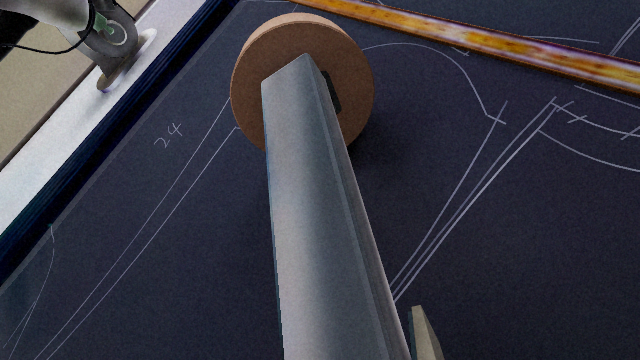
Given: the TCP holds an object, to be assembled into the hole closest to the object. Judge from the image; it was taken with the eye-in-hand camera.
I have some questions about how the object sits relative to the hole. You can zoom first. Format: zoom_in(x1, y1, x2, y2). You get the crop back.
zoom_in(60, 0, 420, 360)
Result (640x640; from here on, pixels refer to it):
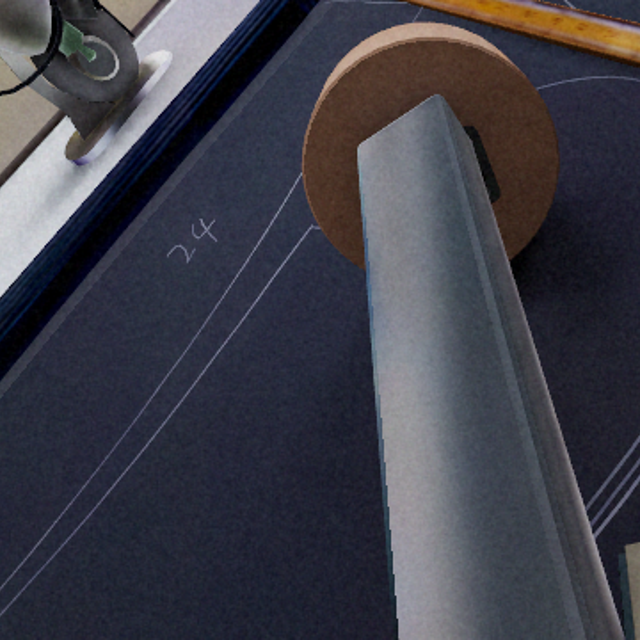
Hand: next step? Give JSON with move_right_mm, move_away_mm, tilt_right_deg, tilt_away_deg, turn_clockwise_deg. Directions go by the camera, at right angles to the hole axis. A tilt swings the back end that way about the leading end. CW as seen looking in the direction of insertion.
{"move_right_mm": 5.9, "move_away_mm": 26.2, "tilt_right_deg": -1, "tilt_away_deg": -16, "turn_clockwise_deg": 9}
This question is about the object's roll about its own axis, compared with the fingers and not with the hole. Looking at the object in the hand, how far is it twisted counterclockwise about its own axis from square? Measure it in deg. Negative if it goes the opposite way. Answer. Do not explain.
-1.5
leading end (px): (414, 142)
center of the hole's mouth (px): (435, 187)
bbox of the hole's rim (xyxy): [374, 133, 492, 234]
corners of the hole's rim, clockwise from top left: (374, 177), (467, 133), (492, 196), (408, 234)
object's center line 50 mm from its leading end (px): (431, 229)
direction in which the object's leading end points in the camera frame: [-0.18, -0.83, 0.53]
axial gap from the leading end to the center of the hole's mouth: 12 mm
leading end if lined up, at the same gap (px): (437, 198)
